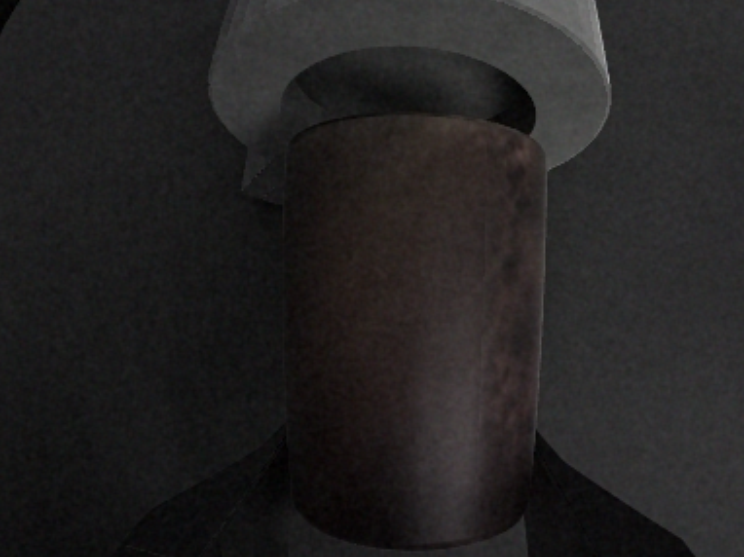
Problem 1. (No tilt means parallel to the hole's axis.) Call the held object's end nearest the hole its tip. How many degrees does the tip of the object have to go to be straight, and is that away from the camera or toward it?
7°, away from the camera

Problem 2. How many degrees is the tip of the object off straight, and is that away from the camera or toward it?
7°, toward the camera

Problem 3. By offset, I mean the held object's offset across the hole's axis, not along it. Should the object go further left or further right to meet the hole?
left

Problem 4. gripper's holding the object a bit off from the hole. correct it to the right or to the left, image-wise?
to the left

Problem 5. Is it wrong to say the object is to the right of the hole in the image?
No
